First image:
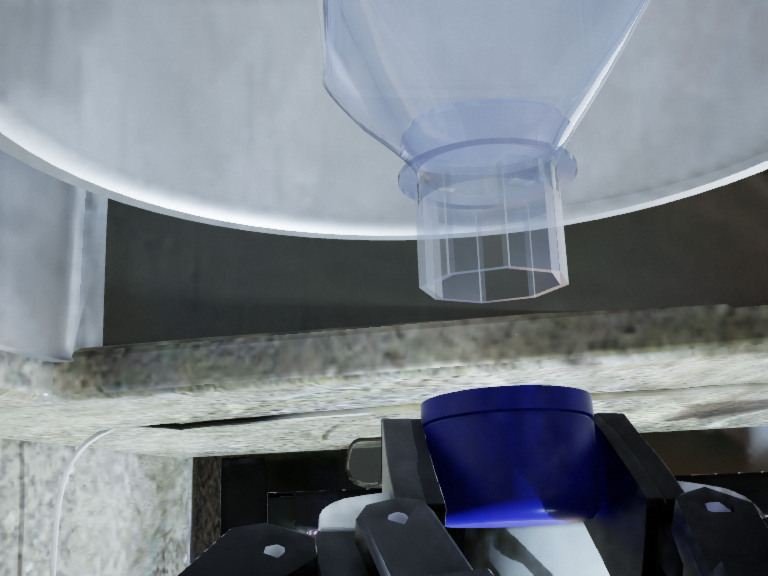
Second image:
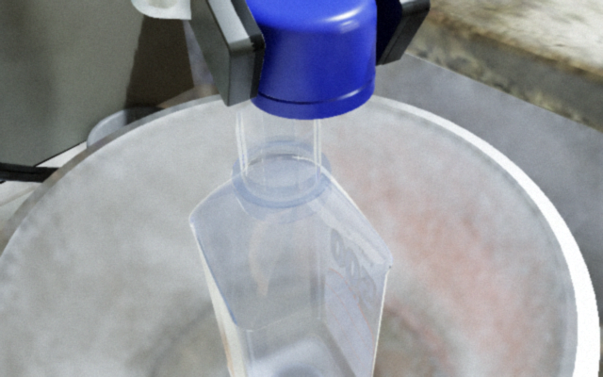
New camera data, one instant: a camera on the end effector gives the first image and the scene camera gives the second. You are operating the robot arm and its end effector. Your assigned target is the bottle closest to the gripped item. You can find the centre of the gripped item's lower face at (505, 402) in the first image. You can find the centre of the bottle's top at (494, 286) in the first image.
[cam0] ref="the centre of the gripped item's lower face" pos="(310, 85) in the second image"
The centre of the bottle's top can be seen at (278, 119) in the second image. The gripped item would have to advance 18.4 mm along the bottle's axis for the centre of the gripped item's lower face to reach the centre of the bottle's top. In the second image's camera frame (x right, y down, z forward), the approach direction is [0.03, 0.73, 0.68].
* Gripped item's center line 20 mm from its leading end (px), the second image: (306, 4)
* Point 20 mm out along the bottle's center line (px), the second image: (273, 56)
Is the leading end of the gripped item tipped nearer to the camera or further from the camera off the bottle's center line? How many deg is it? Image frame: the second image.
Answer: Nearer, 3°
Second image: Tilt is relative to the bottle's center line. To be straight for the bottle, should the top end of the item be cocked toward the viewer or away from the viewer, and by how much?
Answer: Toward the viewer, 3°
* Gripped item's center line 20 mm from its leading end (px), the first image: (513, 512)
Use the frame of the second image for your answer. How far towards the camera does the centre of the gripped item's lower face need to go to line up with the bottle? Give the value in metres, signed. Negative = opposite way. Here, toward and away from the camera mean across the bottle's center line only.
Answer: -0.0123
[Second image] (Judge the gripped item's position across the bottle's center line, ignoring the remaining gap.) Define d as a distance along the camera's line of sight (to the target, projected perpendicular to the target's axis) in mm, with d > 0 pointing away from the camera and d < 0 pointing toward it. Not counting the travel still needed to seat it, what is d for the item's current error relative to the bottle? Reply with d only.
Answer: -12.3
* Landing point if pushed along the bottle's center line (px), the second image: (311, 144)
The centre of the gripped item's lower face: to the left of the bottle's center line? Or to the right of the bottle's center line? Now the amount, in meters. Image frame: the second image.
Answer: Right, 0.0092 m
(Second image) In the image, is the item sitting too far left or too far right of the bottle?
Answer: Right
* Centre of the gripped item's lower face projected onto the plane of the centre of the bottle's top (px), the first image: (498, 306)
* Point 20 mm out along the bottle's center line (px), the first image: (502, 401)
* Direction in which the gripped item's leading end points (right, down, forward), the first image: [-0.03, -0.95, 0.31]
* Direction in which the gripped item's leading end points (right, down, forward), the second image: [0.06, 0.76, 0.64]
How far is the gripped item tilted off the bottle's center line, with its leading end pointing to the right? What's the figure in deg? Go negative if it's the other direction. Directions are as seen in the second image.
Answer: 1
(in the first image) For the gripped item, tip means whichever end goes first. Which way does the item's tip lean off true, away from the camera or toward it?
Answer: Away
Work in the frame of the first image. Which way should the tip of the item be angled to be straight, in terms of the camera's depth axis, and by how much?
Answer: Toward the camera, 3°
